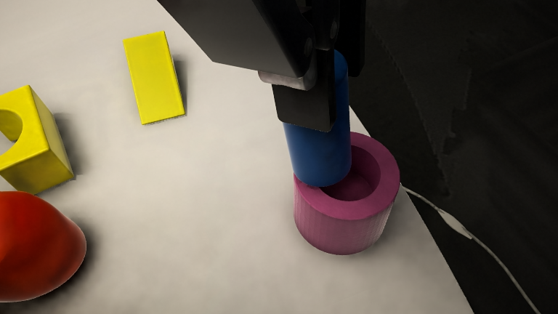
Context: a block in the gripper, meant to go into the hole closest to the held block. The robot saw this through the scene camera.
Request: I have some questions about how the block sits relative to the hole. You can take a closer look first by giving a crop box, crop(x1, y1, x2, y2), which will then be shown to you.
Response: crop(240, 40, 440, 240)
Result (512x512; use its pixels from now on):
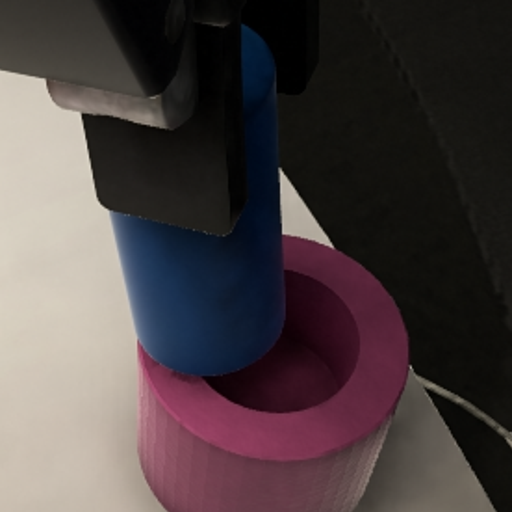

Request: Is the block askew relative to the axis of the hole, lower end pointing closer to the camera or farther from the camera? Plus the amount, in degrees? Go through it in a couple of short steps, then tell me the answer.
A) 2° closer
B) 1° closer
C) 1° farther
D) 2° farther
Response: Lower end at [209, 316]
20 mm back along its center line: [201, 247]
If it were straight, that would be at [215, 252]
The difference has a component of 3.6 px farther from the camera
At about 4.42 px/mm, that's 3.6 / 4.42 = 0.8 mm
Its back end leans asin(0.8 / 20) = 2° that way, so its lower end points closer to the camera
=> A

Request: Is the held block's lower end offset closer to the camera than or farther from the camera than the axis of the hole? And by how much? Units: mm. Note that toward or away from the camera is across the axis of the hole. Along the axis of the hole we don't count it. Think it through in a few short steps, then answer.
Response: Lower end at [209, 316], hole at [273, 337]
Gap along the axis ≈ 3.3 mm
Pushed straight in, it lands at [208, 325]
Its miss has a component of 1.9 px farther from the camera
Scale that way ≈ 4.26 px/mm
Offset = 1.9 / 4.26 = 0.4 mm
=> 0.4 mm farther

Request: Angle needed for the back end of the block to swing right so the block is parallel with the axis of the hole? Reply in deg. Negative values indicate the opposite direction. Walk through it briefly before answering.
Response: Lower end at [209, 316]
20 mm back along its center line: [201, 247]
If it were straight, that would be at [215, 252]
The difference has a component of 15.1 px left
At about 5.6 px/mm, that's 15.1 / 5.6 = 2.7 mm
Its back end leans asin(2.7 / 20) = 8° that way, so its lower end points right
=> 8

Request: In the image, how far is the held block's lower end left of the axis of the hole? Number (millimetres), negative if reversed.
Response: 12.7

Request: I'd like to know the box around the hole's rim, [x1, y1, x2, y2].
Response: [186, 268, 359, 413]

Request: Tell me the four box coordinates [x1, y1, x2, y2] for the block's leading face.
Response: [134, 259, 285, 378]

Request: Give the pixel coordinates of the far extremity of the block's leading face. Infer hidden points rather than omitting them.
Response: [219, 258]

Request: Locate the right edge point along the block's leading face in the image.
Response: [286, 321]

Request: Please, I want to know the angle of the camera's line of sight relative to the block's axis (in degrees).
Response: 38

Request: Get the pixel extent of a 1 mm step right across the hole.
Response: 5.2

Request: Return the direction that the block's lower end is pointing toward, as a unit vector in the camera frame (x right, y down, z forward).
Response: [0.15, 0.63, 0.77]

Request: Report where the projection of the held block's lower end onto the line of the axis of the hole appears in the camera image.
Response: [274, 327]
